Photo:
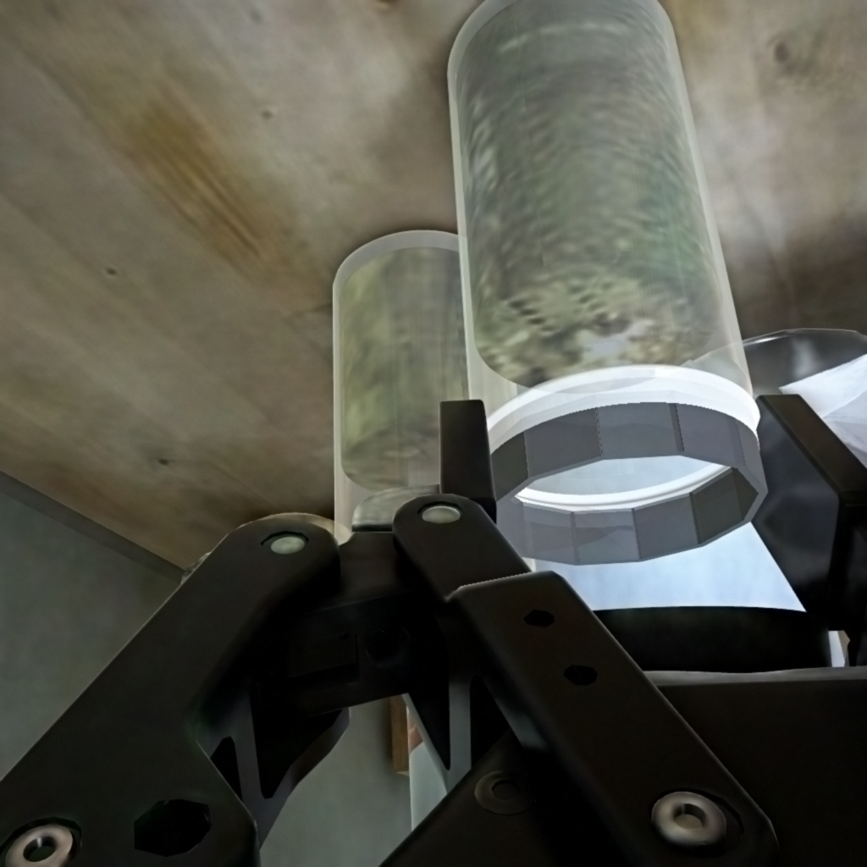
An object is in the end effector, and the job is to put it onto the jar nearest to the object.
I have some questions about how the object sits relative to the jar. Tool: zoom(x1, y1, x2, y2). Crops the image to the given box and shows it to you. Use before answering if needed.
zoom(347, 280, 867, 800)
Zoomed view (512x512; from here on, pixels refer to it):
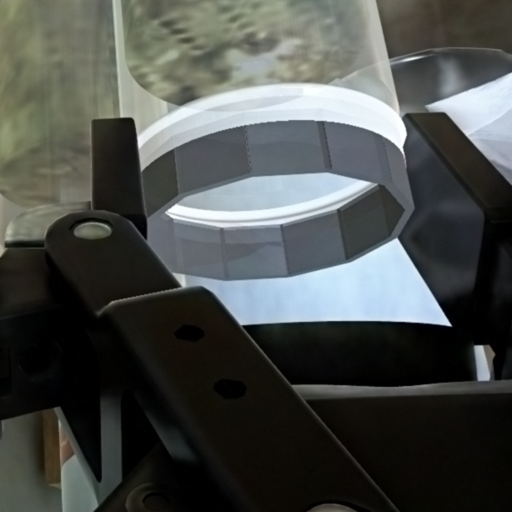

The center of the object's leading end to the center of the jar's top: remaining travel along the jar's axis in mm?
20 mm

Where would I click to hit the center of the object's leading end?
(291, 343)

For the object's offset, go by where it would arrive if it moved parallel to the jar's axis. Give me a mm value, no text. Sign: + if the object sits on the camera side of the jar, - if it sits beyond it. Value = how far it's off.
5

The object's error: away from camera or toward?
Toward the camera.

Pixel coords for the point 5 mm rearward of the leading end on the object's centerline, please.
(294, 378)

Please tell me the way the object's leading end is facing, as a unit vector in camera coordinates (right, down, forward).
[-0.02, -0.96, 0.30]

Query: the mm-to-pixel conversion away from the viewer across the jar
2.4

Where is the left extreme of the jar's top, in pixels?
(138, 251)

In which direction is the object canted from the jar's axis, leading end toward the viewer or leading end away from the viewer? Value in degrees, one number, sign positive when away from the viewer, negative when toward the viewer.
-11

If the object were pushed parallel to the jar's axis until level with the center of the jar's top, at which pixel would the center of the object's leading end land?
(271, 219)

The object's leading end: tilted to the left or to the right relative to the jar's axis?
right

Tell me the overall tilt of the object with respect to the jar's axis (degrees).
12 deg
